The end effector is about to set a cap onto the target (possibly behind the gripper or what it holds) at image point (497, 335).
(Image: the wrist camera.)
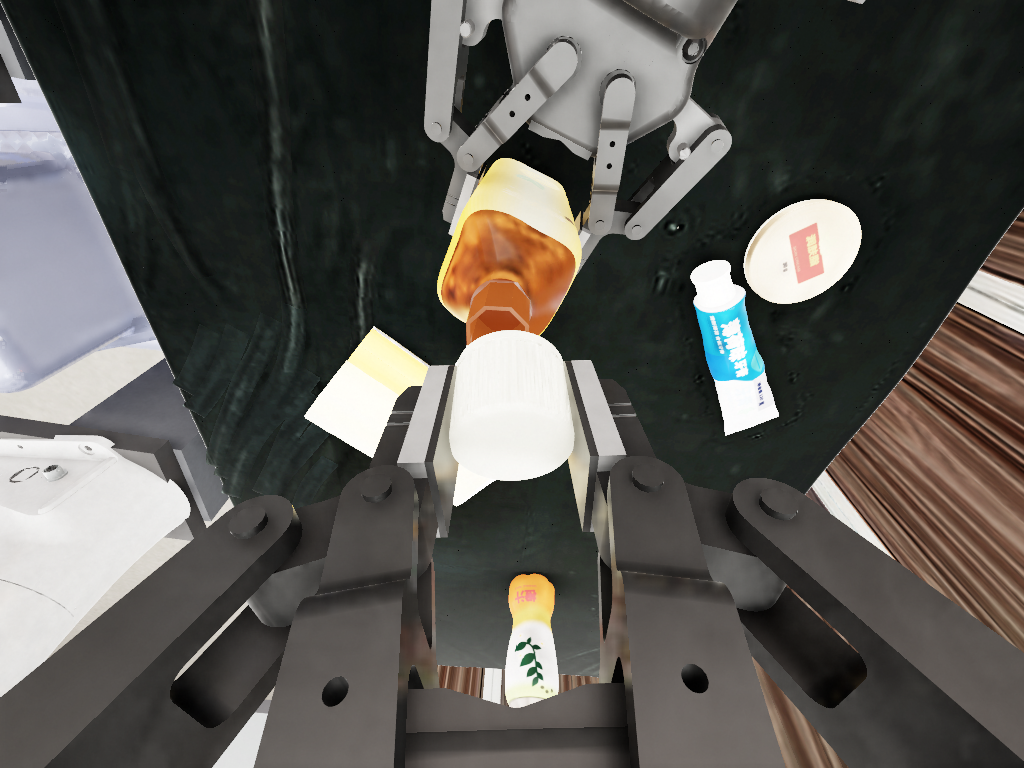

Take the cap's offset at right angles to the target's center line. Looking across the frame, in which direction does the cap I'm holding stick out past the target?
To the right.
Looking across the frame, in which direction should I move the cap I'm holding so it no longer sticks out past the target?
To the left.
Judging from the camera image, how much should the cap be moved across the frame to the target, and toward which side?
5.3 mm toward the left
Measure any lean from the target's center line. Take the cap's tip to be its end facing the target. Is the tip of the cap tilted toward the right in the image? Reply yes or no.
no
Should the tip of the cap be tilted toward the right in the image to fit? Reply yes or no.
yes
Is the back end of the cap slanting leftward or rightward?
It slants rightward.
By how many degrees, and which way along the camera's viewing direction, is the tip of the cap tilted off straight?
9.2° toward the camera
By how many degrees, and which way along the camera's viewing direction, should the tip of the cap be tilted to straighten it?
9.2° away from the camera
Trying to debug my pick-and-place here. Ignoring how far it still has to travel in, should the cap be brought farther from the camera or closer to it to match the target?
Farther
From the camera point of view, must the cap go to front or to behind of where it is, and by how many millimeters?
To behind, 7.4 mm
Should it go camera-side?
No.
